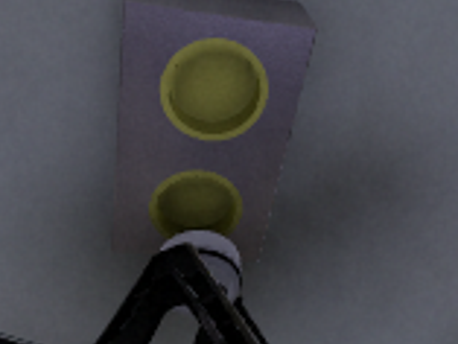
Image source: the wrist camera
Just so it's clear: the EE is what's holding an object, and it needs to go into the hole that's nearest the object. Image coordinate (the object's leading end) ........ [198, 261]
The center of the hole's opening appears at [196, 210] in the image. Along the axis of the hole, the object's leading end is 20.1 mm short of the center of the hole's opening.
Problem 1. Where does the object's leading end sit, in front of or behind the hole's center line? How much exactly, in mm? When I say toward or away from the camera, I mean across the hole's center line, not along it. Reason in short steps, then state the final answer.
Leading end at [198, 261], hole at [196, 210]
Gap along the axis ≈ 20.1 mm
Pushed straight in, it lands at [196, 225]
Its miss has a component of 14.5 px away from the viewer
Scale that way ≈ 2.29 px/mm
Offset = 14.5 / 2.29 = 6.3 mm
=> behind, 6.3 mm
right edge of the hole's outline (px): [236, 208]
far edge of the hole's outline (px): [197, 241]
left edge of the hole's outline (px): [155, 212]
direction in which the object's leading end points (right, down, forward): [-0.06, -0.61, 0.79]
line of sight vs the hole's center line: 35 deg
